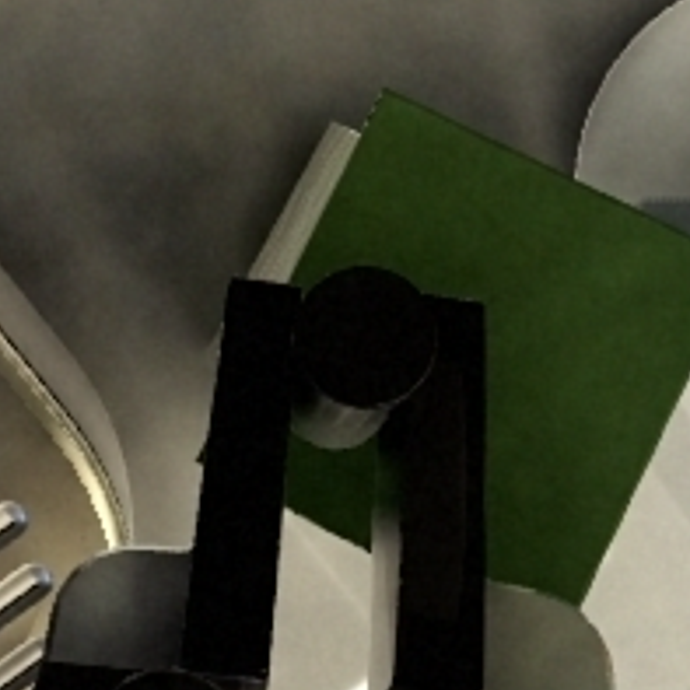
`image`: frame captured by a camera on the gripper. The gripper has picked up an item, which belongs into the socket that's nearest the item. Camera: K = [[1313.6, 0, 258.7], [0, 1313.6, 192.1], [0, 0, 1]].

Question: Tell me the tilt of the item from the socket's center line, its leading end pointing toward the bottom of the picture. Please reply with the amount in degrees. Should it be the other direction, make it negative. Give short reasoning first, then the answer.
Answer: Leading end at (335, 395)
30 mm back along its center line: (355, 356)
If it were straight, that would be at (335, 407)
The difference has a component of 51.2 px toward the top of the picture
At about 10.61 px/mm, that's 51.2 / 10.61 = 4.8 mm
Its back end leans asin(4.8 / 30) = 9° that way, so its leading end points toward the bottom of the picture
So: 9

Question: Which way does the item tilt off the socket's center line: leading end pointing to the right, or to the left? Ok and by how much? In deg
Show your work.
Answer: Leading end at (335, 395)
30 mm back along its center line: (355, 356)
If it were straight, that would be at (335, 407)
The difference has a component of 20.6 px to the right
At about 10.53 px/mm, that's 20.6 / 10.53 = 2.0 mm
Its back end leans asin(2.0 / 30) = 4° that way, so its leading end points to the left
So: Left, 4°
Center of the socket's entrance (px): (334, 391)
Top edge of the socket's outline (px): (334, 333)
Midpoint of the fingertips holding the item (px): (347, 339)
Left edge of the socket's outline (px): (276, 391)
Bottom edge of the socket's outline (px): (334, 450)
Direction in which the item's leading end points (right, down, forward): [-0.01, 0.27, 0.96]

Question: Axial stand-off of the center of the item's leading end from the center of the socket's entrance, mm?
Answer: Unclear when looking along the axis: roughly 0 to 15 mm. A side view would help.
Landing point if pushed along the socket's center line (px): (335, 394)
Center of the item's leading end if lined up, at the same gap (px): (334, 392)
